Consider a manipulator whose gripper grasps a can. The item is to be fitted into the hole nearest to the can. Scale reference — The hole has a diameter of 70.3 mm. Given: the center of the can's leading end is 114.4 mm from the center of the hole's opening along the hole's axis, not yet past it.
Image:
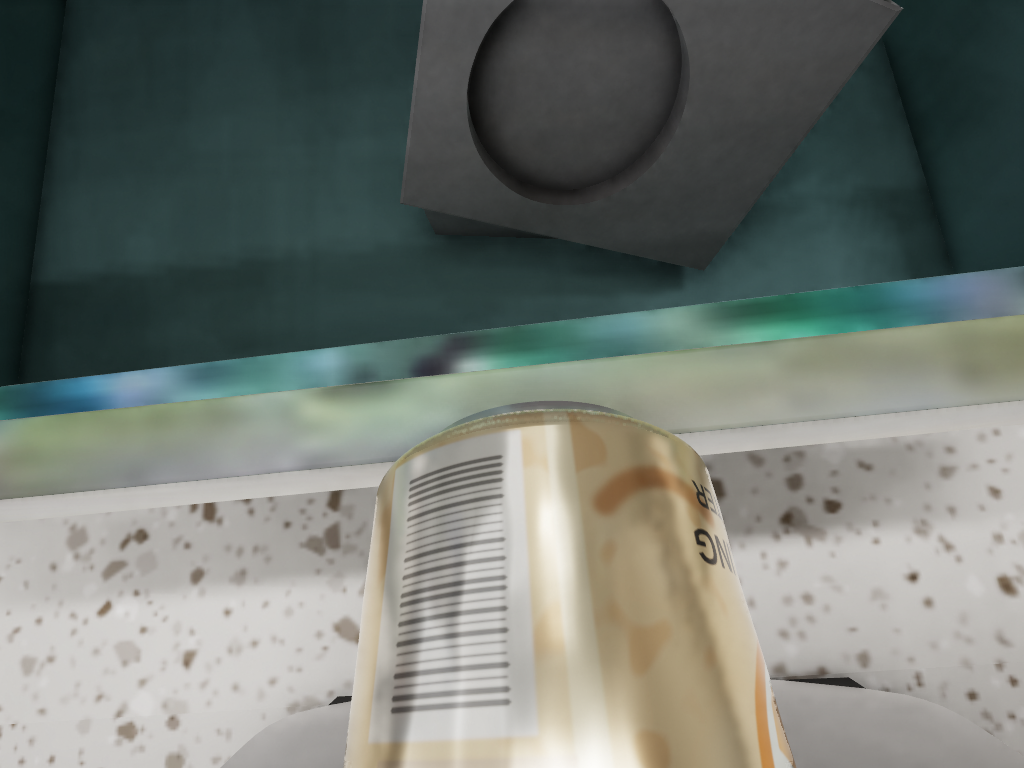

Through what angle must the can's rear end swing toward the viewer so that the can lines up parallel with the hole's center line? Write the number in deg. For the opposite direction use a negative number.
1

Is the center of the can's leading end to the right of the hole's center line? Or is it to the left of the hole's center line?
left

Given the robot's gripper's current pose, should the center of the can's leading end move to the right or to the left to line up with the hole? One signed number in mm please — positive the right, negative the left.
22.9

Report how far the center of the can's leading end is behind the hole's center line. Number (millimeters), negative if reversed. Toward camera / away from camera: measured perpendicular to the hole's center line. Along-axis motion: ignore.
17.1

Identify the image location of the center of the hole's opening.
[576, 108]

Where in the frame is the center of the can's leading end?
[538, 460]

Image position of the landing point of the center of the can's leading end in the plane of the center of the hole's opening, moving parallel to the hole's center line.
[516, 172]

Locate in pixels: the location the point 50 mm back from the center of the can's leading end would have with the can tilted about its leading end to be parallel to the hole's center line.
[559, 746]
